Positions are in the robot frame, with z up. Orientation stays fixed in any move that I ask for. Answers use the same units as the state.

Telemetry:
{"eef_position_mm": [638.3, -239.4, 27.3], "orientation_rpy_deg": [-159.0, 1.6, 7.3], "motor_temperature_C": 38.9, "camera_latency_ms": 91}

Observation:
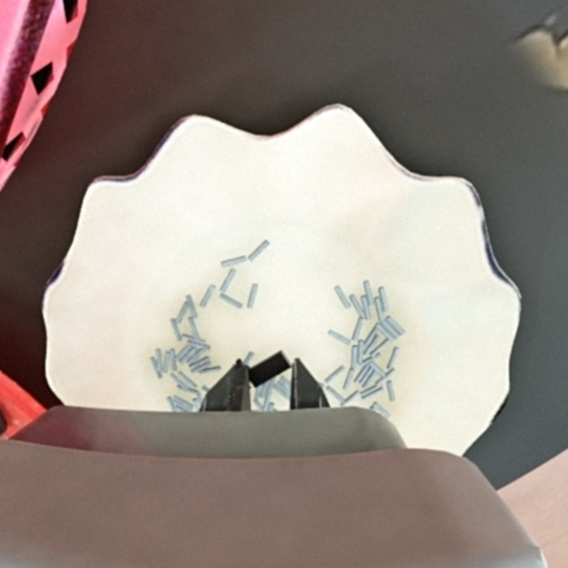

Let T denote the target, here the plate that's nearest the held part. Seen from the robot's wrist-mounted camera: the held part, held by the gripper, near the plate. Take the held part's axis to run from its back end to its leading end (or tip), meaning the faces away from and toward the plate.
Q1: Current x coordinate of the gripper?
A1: 638.3 mm
